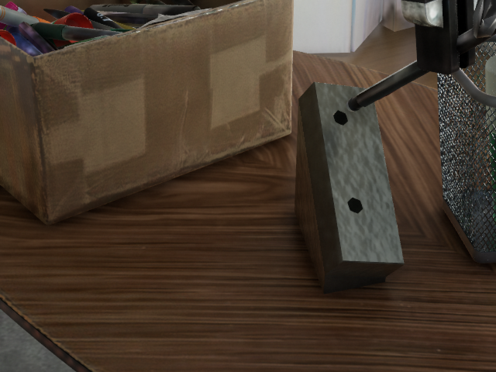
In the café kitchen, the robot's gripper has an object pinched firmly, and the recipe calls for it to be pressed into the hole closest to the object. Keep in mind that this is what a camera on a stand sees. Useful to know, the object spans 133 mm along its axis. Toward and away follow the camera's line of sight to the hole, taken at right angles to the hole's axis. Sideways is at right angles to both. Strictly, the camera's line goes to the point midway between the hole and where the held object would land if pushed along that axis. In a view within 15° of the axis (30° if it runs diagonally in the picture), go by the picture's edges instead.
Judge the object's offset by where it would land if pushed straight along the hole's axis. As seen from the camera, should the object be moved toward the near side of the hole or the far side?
near
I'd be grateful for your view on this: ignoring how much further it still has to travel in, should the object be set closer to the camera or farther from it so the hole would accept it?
closer
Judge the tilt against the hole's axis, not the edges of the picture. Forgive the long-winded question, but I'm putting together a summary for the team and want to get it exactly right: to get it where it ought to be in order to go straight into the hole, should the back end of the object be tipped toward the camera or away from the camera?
Away
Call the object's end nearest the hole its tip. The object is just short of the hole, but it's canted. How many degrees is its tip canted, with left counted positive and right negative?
+10°
